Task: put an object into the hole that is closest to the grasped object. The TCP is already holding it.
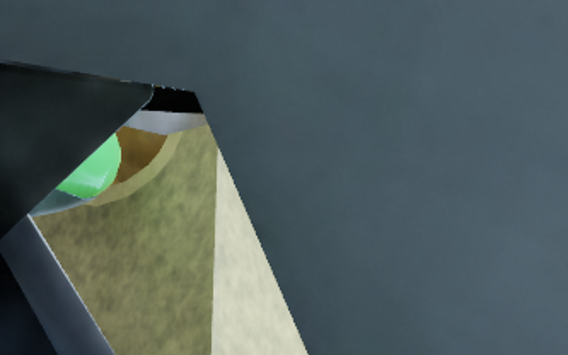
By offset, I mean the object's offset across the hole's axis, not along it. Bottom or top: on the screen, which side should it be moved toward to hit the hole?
top
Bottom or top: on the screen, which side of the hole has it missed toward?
bottom
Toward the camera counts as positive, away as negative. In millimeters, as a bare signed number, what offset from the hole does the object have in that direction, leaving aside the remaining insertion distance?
5.7
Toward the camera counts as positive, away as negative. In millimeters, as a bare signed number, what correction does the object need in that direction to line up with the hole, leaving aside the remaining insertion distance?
-5.7
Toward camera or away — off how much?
5.7 mm toward the camera.
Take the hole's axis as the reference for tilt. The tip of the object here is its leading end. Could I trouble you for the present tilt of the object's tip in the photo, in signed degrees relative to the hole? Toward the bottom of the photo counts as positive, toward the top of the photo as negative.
-12°
